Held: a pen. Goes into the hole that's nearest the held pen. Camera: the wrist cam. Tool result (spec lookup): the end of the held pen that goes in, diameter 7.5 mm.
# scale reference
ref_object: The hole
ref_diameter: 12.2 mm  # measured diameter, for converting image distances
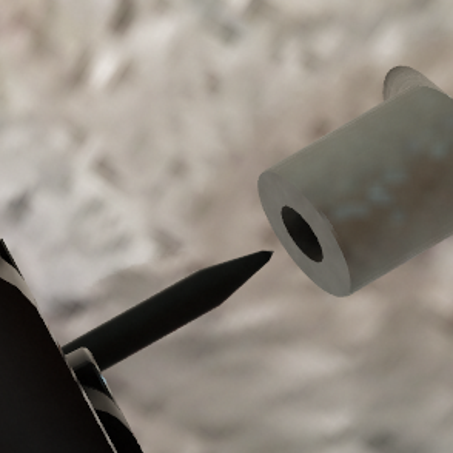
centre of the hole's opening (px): (301, 234)
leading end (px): (274, 250)
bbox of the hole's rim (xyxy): [281, 206, 322, 262]
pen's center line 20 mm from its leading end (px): (180, 303)
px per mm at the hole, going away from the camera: 1.8
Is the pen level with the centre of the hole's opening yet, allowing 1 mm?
no
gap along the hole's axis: 0.69 cm
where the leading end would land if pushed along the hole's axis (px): (306, 231)
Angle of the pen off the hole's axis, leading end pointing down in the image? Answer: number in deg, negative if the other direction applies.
1
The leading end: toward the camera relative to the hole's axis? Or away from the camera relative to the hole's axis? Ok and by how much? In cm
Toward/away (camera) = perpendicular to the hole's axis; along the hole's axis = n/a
0.30 cm toward
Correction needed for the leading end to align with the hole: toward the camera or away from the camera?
away
